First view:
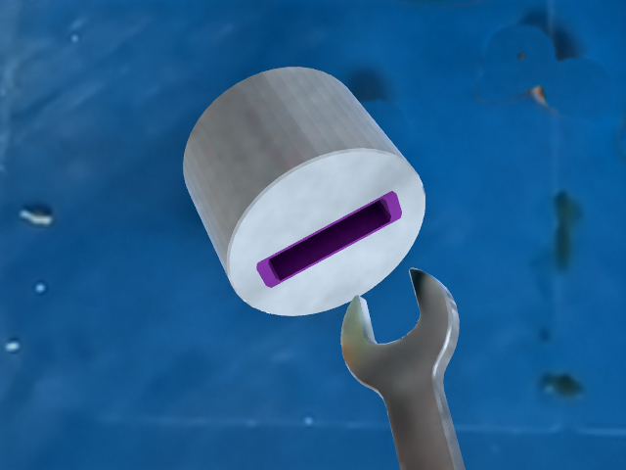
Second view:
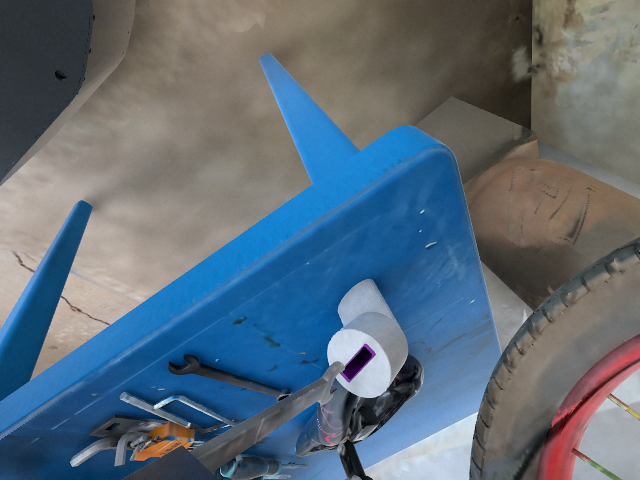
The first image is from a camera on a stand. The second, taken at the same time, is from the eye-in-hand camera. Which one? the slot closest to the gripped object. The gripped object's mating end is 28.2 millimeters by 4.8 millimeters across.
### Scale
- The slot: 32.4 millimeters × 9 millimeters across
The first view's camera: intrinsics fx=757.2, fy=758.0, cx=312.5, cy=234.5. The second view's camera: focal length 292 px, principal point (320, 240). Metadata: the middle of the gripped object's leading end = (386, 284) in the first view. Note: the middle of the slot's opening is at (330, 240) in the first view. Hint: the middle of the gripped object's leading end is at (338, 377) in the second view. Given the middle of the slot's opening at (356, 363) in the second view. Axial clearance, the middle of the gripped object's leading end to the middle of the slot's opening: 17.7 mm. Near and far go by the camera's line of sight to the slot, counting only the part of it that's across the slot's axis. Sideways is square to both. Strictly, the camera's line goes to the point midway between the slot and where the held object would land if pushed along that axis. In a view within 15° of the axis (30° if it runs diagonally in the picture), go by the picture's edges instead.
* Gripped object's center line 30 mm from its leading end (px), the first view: (416, 405)
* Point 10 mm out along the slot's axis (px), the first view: (347, 267)
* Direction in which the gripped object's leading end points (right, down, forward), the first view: [-0.15, -0.81, 0.57]
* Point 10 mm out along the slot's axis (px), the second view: (350, 370)
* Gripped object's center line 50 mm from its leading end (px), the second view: (300, 400)
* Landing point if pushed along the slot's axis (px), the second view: (350, 365)
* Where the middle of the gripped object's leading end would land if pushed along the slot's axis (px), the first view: (354, 235)

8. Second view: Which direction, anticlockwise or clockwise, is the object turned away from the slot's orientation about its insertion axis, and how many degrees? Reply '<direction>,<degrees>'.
anticlockwise,21

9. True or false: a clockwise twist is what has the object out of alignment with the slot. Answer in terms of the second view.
False

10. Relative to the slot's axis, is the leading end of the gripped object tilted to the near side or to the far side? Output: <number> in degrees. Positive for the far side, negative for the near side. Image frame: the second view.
16

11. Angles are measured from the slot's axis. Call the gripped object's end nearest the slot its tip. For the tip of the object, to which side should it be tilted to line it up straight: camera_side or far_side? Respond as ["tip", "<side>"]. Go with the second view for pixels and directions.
["tip", "camera_side"]

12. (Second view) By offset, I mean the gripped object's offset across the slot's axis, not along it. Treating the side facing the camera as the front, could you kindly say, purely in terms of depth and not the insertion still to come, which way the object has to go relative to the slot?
Toward the front

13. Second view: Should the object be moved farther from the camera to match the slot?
No

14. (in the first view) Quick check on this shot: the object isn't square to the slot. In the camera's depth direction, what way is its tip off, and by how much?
Toward the camera, 5°

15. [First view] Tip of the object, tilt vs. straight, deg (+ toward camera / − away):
5°
